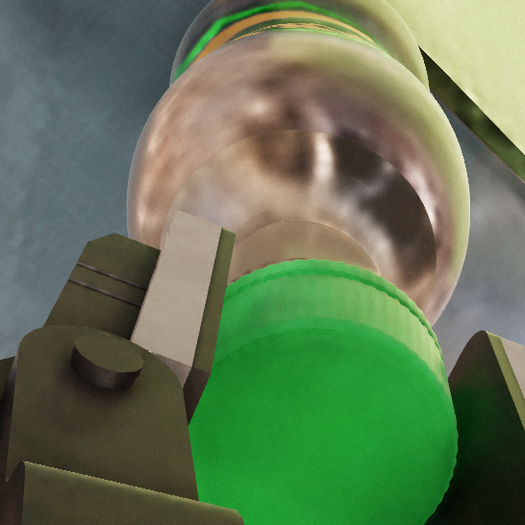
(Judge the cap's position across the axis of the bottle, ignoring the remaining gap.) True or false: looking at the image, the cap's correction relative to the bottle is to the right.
False

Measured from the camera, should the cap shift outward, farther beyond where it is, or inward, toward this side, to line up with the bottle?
Outward

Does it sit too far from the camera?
No.

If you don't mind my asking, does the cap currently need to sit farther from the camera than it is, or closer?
farther
